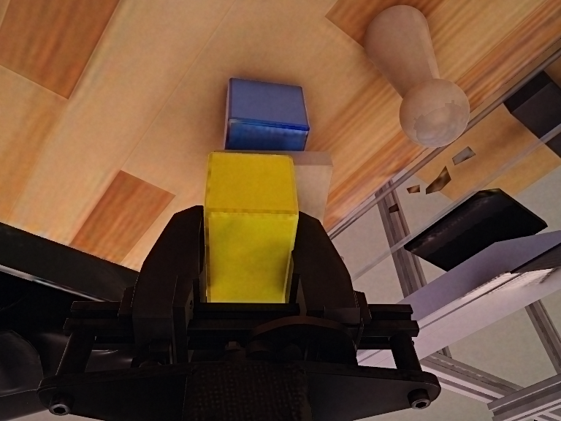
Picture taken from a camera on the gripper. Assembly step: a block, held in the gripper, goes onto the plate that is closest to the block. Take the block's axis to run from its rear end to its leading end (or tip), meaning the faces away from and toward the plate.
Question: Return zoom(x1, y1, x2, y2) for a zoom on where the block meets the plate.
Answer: zoom(110, 80, 390, 360)
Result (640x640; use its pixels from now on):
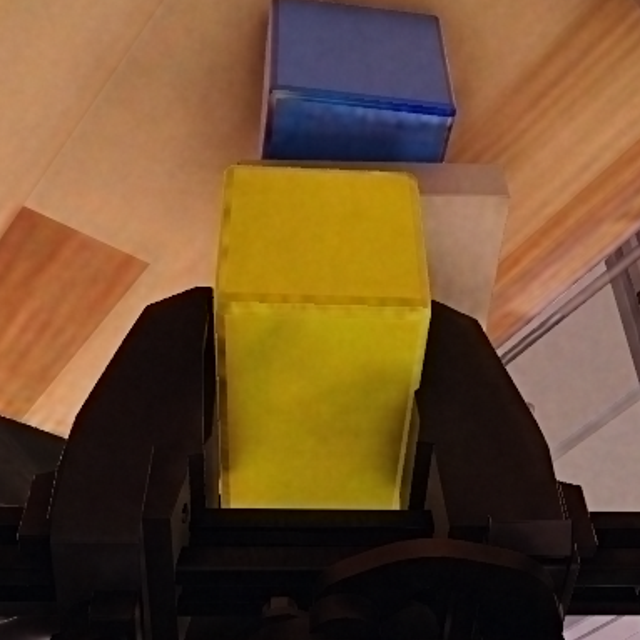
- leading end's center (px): (314, 310)
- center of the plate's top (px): (367, 297)
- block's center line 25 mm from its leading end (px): (314, 430)
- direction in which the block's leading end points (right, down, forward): [-0.05, -0.70, 0.71]
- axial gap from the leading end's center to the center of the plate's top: 4.7 mm
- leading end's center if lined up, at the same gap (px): (368, 317)
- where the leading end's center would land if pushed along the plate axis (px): (314, 290)

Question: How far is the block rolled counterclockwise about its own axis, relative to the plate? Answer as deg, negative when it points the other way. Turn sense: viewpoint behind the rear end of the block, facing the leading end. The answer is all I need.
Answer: -1

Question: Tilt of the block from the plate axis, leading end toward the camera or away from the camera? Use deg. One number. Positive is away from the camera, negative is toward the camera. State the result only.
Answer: 1

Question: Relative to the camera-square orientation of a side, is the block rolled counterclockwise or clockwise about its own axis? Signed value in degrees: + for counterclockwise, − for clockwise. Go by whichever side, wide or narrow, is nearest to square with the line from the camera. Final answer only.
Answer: -2

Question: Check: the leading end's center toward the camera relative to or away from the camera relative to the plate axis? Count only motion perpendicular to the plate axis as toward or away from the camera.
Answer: toward

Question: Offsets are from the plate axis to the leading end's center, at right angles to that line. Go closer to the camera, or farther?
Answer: Farther.
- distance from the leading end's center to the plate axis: 9.1 mm
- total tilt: 1°
